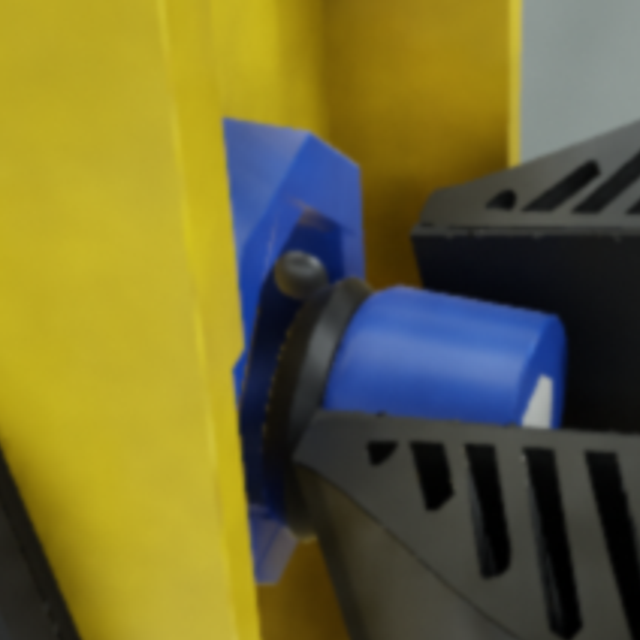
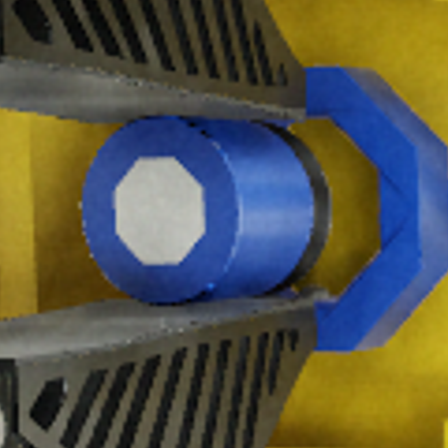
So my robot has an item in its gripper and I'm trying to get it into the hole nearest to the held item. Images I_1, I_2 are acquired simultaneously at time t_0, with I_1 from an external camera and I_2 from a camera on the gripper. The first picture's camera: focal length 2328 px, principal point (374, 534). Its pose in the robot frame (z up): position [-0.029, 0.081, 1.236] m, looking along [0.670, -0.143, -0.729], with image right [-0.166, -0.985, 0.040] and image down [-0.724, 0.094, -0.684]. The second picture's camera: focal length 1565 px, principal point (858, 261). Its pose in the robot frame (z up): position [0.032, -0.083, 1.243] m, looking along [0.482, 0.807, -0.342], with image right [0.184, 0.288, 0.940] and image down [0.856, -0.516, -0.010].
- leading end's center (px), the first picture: (301, 404)
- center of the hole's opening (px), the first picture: (293, 369)
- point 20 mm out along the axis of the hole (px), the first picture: (532, 413)
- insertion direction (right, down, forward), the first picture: [-0.95, -0.19, 0.24]
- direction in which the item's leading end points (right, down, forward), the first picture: [-0.95, -0.21, 0.24]
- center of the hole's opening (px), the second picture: (292, 209)
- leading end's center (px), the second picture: (266, 207)
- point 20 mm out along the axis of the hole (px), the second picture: (186, 215)
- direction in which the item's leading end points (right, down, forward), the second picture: [0.27, -0.05, 0.96]
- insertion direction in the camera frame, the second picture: [0.26, -0.06, 0.96]
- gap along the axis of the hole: 1 mm
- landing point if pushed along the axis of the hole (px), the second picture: (269, 207)
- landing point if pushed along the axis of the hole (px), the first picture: (294, 403)
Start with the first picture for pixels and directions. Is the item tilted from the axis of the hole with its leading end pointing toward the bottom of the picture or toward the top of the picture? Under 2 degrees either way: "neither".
neither
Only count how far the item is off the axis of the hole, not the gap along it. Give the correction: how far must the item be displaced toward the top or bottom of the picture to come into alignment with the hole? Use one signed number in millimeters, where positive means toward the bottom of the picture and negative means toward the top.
-3 mm
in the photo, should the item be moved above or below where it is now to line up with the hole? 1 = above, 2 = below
1
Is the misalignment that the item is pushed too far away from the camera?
Yes
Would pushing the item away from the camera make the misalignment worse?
Yes
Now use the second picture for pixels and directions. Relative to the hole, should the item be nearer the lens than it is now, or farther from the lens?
Nearer
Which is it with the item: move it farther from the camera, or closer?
Move it closer to the camera, 3 mm.
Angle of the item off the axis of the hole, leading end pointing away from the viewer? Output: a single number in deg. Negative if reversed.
-1
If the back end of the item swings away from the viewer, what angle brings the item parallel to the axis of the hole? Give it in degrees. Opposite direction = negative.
-1
